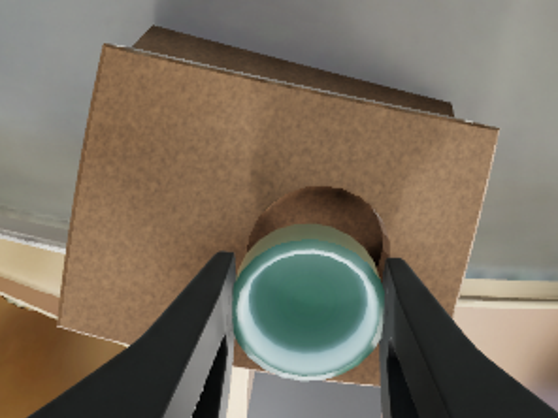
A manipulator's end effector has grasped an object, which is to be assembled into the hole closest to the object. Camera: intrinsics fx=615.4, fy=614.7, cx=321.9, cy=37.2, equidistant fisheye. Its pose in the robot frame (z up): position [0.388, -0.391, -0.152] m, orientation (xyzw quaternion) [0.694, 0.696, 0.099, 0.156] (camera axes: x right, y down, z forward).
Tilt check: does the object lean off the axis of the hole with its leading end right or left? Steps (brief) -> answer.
Leading end at x=307, y=291
10 mm back along its center line: x=308, y=311
If it were straight, that would be at x=313, y=311
The difference has a component of 4.7 px left
At about 5.64 px/mm, that's 4.7 / 5.64 = 0.8 mm
Its back end leans asin(0.8 / 10) = 5° that way, so its leading end points right
Answer: Right
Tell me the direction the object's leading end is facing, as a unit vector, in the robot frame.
[0.40, -0.11, -0.91]
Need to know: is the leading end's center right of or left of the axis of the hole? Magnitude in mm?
Left, 4.4 mm
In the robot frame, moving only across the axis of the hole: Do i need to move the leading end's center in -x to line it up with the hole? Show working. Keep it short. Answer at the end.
Move right ≈ 4.4 mm, along [-0.20, 0.93, -0.29]
Move away from the camera ≈ -3.5 mm, along [0.90, 0.30, 0.33]
x: 4.4 × -0.2 + -3.5 × 0.9 = -4.0 mm
Answer: Yes
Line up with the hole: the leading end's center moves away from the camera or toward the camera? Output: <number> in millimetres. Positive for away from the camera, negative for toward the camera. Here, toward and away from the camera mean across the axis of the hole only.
-3.5
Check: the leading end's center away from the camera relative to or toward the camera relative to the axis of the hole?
Away
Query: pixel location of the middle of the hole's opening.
x=319, y=255
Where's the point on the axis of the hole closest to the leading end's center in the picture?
x=324, y=269
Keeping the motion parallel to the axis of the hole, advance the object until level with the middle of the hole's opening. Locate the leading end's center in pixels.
x=303, y=276
